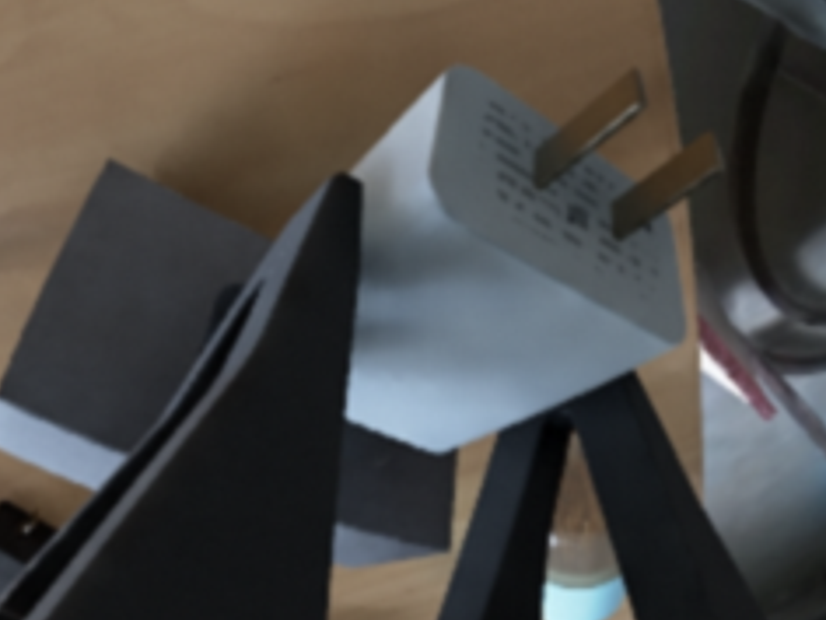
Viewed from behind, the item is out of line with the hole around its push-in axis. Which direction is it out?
Clockwise
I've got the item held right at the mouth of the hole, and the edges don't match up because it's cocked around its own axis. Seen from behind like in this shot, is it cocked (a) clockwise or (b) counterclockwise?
a
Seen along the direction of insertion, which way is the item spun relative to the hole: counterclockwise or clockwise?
It's spun clockwise.
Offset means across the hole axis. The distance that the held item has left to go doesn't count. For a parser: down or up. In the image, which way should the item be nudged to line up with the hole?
up
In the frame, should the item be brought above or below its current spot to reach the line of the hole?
Above
